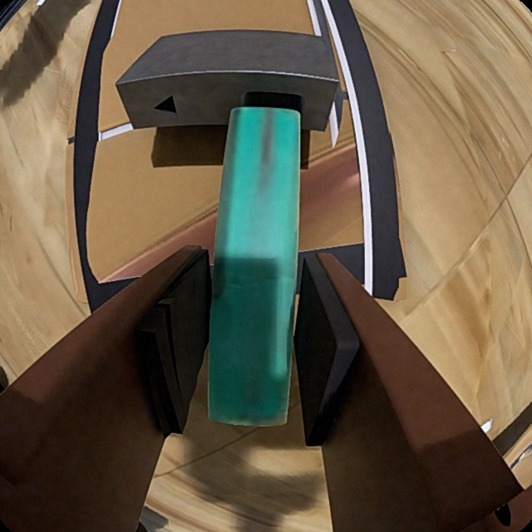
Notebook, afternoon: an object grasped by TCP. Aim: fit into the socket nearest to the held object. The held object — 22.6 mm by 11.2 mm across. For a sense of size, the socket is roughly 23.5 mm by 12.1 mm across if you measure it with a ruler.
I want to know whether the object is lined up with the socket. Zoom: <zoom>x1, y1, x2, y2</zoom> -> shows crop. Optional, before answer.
<zoom>120, 0, 450, 330</zoom>
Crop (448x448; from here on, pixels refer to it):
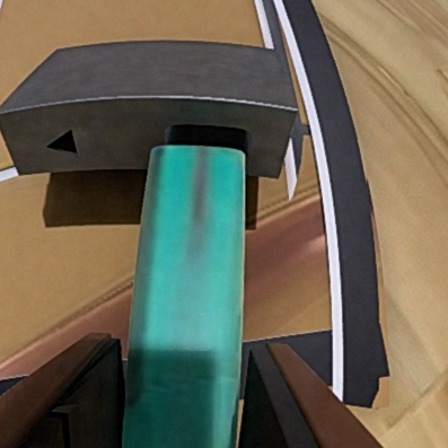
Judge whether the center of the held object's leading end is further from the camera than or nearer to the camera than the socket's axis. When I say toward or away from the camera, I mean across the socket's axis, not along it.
nearer
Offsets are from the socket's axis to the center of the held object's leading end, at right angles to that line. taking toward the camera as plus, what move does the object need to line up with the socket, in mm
-2.2 mm
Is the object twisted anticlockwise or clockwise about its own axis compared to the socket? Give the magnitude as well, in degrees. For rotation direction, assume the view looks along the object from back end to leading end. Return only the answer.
0 deg
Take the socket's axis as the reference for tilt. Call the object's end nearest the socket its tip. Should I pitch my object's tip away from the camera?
Yes.
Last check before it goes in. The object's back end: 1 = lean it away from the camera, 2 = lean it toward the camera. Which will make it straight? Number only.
2
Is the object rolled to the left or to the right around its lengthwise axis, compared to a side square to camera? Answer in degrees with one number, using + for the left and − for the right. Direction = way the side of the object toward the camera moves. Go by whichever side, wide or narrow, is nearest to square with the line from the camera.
1
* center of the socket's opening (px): (207, 143)
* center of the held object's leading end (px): (198, 155)
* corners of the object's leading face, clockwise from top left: (152, 140), (244, 145), (238, 170), (156, 166)
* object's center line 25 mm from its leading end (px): (191, 242)
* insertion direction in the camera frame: [0.05, -0.94, 0.35]
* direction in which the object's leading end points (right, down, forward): [0.06, -0.99, 0.09]
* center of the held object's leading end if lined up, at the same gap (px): (206, 162)
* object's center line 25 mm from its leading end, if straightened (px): (191, 225)
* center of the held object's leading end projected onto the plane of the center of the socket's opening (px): (199, 136)
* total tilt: 15 deg
